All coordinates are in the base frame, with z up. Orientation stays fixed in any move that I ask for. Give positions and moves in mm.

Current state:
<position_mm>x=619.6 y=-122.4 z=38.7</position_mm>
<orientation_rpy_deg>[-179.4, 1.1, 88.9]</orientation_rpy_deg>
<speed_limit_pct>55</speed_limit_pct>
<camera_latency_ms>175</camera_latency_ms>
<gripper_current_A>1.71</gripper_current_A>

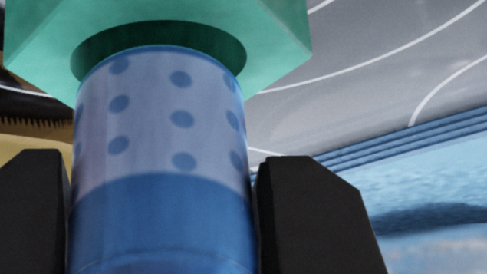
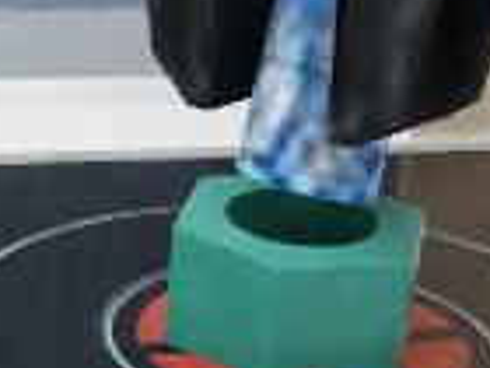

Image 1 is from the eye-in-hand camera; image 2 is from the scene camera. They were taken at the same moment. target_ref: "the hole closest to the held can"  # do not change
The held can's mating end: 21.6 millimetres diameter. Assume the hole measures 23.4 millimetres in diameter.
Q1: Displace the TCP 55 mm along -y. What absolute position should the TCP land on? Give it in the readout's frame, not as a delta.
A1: x=619.6 y=-177.4 z=38.7

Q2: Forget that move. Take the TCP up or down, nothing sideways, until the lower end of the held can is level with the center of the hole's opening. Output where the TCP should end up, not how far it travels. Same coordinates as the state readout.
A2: x=619.6 y=-122.4 z=33.7
